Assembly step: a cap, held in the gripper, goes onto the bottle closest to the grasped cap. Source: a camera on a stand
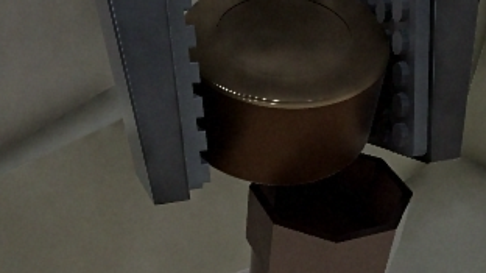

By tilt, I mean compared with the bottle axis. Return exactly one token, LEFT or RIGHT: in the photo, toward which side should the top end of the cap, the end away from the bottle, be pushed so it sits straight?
LEFT
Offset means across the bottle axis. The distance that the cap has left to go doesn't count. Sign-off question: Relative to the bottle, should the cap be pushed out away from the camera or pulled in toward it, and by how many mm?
In toward the camera, 10.3 mm
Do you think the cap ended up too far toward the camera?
No
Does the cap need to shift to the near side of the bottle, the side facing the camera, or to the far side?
near
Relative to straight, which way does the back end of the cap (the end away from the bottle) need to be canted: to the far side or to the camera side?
Far side
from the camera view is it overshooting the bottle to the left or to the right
to the left
